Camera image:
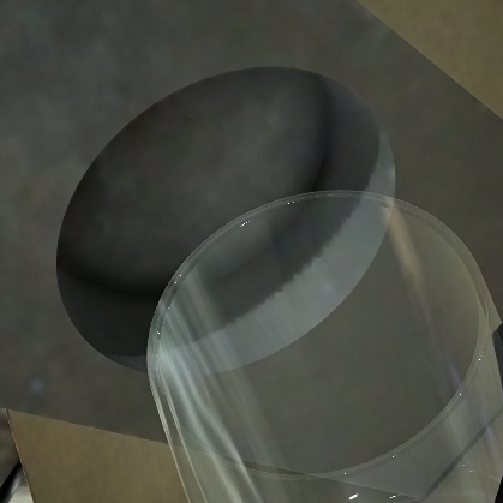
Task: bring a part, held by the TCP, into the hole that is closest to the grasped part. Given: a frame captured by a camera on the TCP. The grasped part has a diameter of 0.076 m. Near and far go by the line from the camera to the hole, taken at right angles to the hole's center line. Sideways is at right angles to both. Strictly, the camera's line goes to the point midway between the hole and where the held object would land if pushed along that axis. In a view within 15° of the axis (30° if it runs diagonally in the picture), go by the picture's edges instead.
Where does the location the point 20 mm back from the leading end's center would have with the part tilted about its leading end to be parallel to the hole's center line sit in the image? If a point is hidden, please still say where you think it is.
(368, 411)
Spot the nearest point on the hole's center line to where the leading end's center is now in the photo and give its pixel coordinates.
(273, 284)
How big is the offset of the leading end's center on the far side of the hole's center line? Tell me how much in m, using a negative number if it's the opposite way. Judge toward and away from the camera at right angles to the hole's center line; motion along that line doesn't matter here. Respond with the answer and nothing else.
0.025
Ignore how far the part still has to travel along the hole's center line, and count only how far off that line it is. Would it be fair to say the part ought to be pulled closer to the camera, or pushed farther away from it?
pulled
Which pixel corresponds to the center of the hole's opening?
(239, 236)
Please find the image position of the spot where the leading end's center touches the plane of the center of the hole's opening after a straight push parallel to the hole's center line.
(287, 299)
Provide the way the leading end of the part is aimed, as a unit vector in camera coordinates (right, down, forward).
[-0.16, -0.43, 0.89]
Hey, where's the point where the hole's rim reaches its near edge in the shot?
(146, 109)
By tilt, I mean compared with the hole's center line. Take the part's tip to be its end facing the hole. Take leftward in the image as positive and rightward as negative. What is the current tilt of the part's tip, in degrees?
-9.5°
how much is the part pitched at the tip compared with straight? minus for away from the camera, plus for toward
-15.8°
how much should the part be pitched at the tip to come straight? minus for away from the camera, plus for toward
+15.8°
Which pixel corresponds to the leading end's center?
(322, 347)
